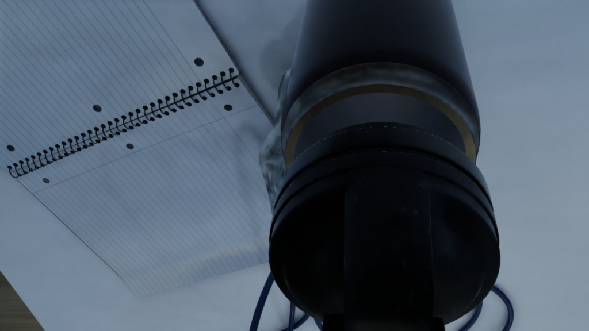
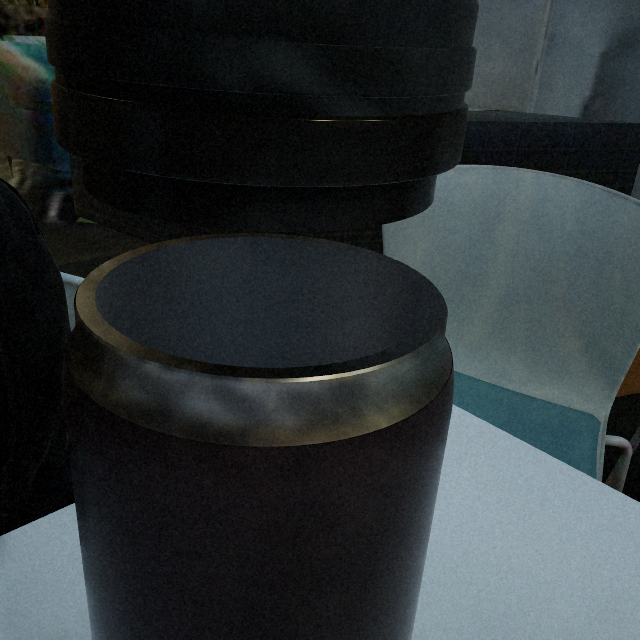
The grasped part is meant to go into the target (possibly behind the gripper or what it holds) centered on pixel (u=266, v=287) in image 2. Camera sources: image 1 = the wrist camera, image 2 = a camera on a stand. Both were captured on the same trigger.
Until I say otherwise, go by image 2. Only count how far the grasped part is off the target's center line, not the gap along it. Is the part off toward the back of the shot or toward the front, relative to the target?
Toward the back
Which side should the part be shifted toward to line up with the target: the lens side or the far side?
the lens side
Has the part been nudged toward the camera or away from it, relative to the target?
Away from it
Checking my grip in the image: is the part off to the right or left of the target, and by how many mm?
Left, 1.2 mm
